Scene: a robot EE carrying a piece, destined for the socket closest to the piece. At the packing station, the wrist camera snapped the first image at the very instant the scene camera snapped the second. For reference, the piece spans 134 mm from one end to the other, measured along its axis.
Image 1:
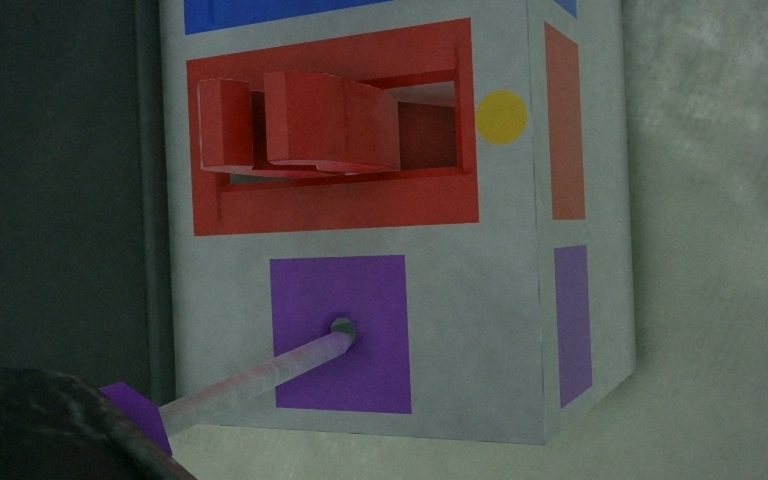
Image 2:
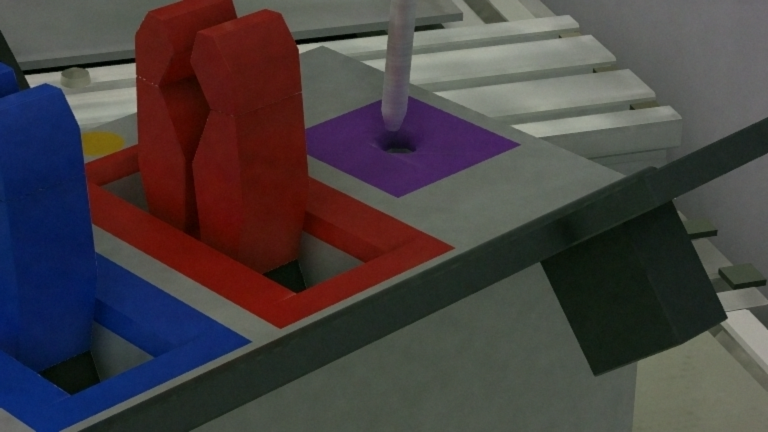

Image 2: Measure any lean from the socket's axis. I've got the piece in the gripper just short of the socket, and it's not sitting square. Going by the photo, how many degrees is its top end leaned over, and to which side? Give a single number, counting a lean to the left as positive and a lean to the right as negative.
-4°
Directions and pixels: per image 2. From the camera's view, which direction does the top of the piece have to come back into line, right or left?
Left
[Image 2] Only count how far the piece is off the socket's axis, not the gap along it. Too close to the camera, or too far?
Too far.
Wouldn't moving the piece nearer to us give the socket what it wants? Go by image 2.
Yes
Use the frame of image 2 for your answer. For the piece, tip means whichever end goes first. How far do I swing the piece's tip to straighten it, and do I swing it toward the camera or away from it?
4°, away from the camera
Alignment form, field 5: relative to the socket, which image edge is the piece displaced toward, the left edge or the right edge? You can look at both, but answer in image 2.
Left edge
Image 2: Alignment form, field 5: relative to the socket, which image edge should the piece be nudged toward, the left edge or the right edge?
Right edge
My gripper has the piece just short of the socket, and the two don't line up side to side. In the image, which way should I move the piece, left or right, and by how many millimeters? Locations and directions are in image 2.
Right, 1.4 mm
